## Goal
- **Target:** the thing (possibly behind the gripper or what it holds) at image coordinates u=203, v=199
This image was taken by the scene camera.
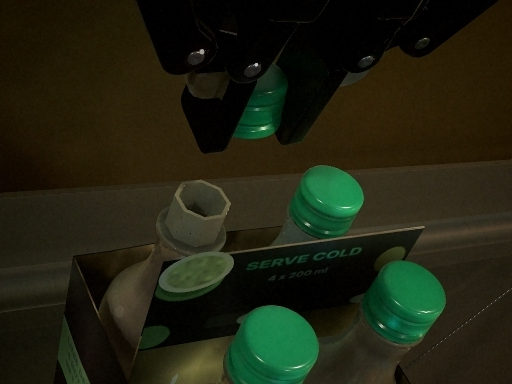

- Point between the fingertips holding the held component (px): [242, 125]
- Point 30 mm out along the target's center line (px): [227, 134]
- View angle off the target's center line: 49°
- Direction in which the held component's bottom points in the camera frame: [-0.18, 0.79, 0.58]
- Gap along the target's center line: 3.54 cm
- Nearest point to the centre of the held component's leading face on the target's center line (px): [232, 121]
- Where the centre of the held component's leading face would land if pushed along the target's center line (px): [211, 195]
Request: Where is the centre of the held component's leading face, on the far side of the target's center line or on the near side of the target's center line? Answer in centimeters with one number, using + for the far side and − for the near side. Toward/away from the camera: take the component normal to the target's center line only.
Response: 0.34
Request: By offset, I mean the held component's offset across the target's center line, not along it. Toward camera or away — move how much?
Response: 3.4 mm toward the camera.
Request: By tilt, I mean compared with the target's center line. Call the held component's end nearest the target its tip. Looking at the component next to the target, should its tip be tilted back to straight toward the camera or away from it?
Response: Its tip should be tilted back away from the camera.
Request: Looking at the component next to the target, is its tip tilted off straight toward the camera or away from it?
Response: Its tip is tilted off toward the camera.
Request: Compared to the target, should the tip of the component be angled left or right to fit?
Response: Left.
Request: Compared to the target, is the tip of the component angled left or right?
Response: Right.
